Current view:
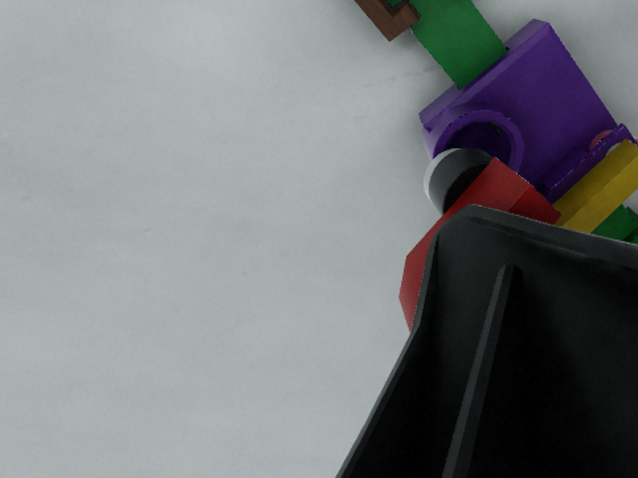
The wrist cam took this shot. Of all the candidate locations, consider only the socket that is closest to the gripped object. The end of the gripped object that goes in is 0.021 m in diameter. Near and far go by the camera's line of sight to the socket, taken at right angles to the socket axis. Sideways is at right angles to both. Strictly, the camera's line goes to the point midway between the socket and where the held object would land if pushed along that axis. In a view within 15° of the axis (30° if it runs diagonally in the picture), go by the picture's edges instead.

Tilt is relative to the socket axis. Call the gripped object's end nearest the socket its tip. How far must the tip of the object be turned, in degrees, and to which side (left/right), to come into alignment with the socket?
8 degrees, right
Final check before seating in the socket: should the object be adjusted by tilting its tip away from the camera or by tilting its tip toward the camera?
It should be adjusted by tilting its tip 2° toward the camera.
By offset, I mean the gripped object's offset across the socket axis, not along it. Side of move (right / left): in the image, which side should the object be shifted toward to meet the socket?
Right
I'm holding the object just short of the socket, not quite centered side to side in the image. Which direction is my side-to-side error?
Leftward.
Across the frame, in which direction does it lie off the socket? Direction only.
left
